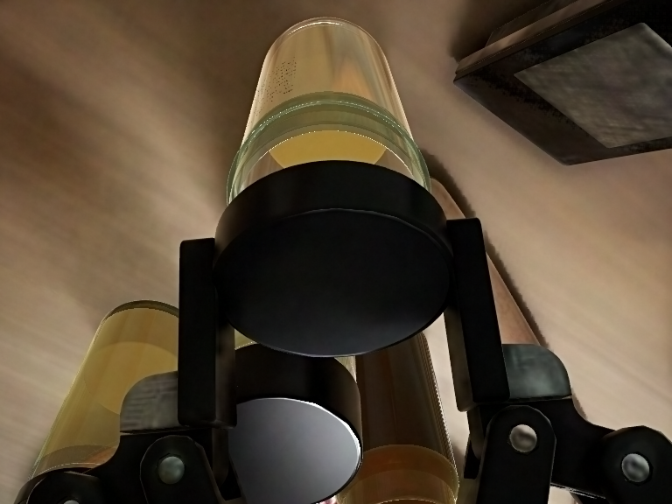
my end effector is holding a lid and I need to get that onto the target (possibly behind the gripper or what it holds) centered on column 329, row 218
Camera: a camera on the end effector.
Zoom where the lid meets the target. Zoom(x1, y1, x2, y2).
zoom(110, 20, 510, 420)
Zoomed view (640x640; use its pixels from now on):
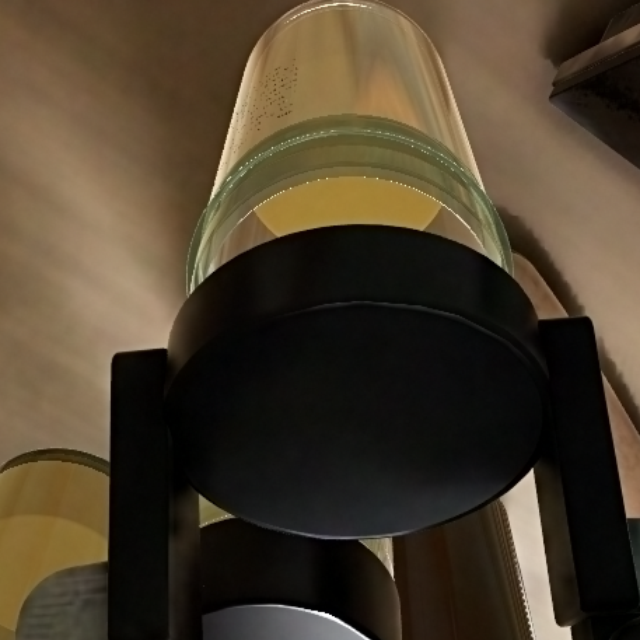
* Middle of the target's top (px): x=351, y=317
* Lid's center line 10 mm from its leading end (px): x=358, y=423
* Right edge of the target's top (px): x=514, y=312
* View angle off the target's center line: 29°
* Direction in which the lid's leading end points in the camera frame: [-0.04, -0.75, 0.66]
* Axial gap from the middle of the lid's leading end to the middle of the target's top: 7.8 mm
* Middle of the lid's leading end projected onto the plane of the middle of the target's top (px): x=355, y=337
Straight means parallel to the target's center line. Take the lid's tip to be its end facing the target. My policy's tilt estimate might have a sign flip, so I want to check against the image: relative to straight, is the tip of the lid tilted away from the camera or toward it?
The tip is tilted toward the camera.
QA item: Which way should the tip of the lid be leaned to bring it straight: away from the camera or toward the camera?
The tip should be leaned 16° away from the camera.
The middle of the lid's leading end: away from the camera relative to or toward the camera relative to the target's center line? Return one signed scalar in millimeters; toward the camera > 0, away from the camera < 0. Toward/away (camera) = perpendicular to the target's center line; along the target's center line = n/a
-3.3
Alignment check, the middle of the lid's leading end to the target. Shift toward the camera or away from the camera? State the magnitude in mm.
Toward, 3.3 mm
